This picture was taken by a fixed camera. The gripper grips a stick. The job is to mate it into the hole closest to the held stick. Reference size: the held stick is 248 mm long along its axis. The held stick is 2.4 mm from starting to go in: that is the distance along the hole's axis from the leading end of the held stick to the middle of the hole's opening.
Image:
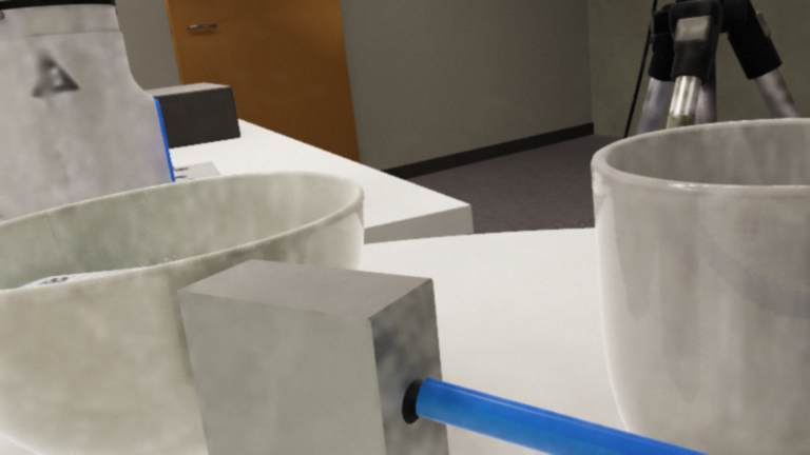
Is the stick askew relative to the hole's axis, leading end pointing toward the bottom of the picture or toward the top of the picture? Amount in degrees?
Up, 4 degrees
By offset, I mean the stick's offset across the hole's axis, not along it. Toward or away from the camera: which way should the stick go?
Away from the camera
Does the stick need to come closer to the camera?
No.
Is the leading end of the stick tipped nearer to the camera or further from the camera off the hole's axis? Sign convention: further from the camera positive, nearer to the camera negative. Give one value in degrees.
-9
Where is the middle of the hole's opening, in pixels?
(414, 401)
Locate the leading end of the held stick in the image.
(423, 396)
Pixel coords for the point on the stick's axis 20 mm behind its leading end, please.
(519, 424)
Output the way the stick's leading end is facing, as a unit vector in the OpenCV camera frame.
[-0.90, -0.17, 0.41]
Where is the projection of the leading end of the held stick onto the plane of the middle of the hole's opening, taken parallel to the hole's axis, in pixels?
(412, 394)
